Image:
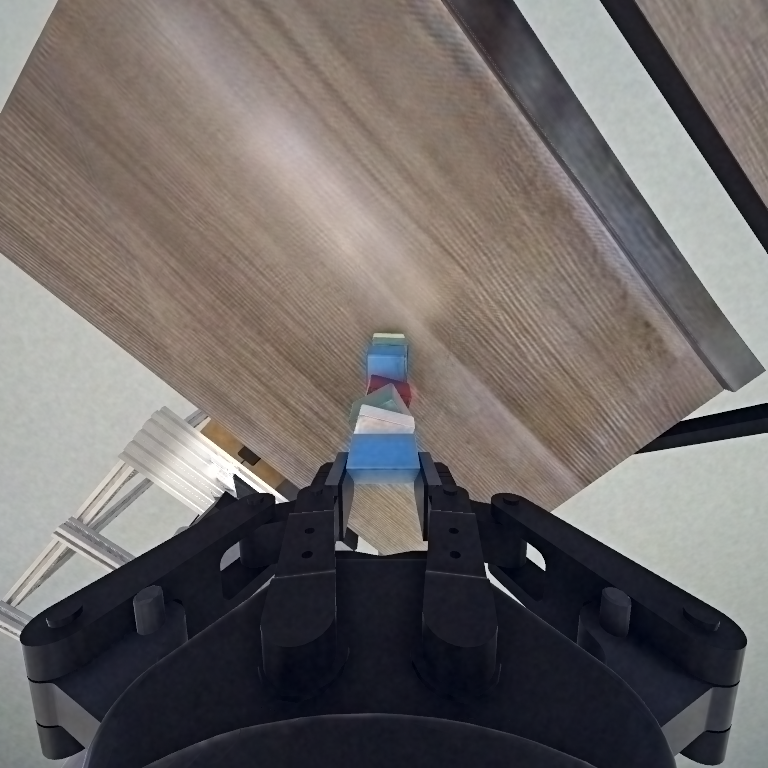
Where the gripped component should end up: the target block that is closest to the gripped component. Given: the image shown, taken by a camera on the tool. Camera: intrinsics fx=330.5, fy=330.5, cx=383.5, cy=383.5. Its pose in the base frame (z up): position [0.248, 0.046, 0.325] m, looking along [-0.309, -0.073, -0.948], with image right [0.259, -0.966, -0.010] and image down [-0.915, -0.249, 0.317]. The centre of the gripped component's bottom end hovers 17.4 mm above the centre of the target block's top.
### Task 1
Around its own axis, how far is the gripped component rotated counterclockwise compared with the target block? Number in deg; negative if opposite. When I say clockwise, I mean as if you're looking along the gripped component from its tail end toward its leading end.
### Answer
+16
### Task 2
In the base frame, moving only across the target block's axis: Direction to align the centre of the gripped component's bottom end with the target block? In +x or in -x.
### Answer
-x
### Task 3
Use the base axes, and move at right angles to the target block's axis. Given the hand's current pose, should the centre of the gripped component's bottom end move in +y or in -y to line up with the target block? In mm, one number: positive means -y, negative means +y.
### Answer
-1.4
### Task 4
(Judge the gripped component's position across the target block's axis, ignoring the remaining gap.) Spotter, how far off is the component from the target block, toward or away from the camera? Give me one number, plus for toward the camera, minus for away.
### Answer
+2.2 mm
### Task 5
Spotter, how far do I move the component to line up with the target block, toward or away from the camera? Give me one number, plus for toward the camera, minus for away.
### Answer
-2.2 mm
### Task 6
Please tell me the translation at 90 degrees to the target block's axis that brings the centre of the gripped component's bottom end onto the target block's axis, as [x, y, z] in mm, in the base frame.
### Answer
[-2.6, 1.4, 0.0]
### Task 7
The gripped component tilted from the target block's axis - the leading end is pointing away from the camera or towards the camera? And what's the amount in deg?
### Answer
towards, 1°
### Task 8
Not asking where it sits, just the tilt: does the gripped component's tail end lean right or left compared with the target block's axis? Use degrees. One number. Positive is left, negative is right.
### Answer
0
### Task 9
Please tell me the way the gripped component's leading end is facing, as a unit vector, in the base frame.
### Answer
[0.02, 0.01, -1.00]
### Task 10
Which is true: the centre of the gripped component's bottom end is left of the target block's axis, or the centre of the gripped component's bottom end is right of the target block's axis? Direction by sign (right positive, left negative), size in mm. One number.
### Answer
+2.0
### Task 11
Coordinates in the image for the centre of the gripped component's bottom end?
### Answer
(384, 457)
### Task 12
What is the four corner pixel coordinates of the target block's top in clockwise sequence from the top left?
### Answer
(359, 413), (415, 427), (400, 473), (346, 460)
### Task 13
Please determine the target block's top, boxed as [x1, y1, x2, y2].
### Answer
[346, 413, 415, 473]
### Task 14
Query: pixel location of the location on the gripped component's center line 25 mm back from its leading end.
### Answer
(383, 490)
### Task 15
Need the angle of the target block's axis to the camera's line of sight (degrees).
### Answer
29°
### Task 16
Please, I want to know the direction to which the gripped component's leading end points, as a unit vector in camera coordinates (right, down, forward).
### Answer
[0.01, -0.34, 0.94]
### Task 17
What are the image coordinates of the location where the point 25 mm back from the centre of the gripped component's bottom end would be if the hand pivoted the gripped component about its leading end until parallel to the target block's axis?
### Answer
(383, 489)
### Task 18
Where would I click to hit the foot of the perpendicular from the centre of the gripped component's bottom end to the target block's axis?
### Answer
(379, 461)
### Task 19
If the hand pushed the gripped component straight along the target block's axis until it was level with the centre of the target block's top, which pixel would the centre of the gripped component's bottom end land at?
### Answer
(384, 440)
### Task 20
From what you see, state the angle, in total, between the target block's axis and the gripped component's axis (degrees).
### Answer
1°
